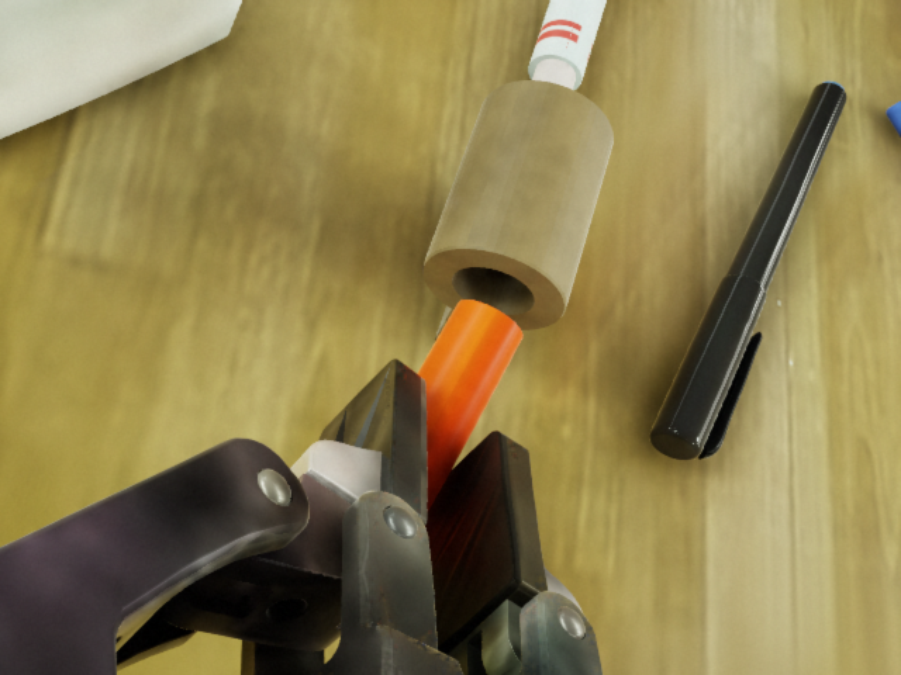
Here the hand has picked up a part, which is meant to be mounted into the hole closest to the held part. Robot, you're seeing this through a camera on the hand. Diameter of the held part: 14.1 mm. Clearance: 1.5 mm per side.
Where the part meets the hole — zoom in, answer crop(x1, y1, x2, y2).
crop(330, 210, 650, 530)
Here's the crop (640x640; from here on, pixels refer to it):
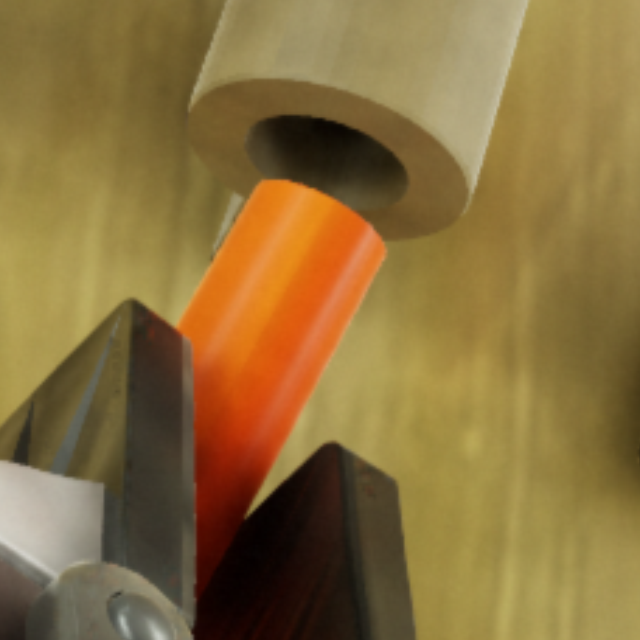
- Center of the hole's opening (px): [326, 163]
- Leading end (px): [321, 220]
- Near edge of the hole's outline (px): [339, 122]
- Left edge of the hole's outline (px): [244, 137]
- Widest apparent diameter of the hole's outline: 171 px
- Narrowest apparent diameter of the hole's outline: 82 px
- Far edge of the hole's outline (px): [313, 202]
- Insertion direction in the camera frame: [0.29, -0.85, 0.43]
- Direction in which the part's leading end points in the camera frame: [0.47, -0.83, 0.30]
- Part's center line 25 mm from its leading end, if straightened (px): [245, 454]
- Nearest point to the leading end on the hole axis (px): [301, 239]
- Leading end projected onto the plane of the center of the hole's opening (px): [346, 142]
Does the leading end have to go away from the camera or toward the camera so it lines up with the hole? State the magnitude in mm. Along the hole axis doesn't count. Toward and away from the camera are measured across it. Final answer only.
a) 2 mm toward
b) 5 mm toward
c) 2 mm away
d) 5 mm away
d
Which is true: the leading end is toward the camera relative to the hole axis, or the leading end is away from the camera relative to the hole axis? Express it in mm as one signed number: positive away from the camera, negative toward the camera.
-5
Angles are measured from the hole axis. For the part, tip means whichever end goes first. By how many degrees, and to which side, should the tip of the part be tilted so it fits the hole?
10° to the left
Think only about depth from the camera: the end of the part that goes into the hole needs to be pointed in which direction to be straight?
Away from the camera
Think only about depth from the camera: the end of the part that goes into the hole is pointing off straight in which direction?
Toward the camera
